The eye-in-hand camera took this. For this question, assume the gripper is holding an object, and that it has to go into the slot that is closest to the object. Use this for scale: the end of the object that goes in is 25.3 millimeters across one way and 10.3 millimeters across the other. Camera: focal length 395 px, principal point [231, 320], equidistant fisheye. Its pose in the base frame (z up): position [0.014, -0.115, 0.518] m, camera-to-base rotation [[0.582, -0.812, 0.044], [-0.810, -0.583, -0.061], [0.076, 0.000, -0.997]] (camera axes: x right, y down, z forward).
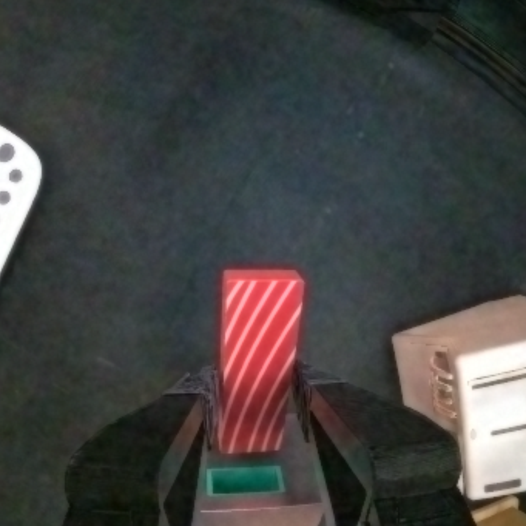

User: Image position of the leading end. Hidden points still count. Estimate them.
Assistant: [248, 444]
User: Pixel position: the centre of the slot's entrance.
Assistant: [245, 480]
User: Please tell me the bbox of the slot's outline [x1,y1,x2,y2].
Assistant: [211, 467, 279, 493]
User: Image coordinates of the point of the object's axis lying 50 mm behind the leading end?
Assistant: [258, 342]
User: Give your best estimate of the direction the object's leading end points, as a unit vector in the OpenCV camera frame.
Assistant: [-0.04, 0.89, 0.46]
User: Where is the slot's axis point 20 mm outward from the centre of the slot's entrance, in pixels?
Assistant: [248, 450]
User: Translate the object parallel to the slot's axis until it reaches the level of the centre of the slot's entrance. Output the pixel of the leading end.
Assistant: [247, 457]
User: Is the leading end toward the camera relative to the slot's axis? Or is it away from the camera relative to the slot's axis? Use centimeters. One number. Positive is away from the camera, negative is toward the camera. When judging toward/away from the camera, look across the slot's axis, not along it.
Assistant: 1.3
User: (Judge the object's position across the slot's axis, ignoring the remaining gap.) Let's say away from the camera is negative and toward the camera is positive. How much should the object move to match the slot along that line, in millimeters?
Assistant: +13 mm
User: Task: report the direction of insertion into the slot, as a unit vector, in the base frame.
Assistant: [-0.69, -0.51, -0.51]
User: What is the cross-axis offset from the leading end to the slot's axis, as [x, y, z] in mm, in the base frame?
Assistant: [-6.7, -2.0, 11.0]
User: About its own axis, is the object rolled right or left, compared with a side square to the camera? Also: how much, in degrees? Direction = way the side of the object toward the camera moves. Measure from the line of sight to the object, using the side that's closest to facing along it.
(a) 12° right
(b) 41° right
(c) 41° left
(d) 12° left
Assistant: a
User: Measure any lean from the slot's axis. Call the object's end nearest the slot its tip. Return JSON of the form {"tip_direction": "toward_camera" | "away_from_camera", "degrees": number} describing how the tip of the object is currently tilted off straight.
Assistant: {"tip_direction": "toward_camera", "degrees": 4}
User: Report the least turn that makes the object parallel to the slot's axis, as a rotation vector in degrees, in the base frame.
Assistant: [2, -3, 1]
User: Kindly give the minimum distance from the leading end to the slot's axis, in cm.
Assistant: 1.3 cm
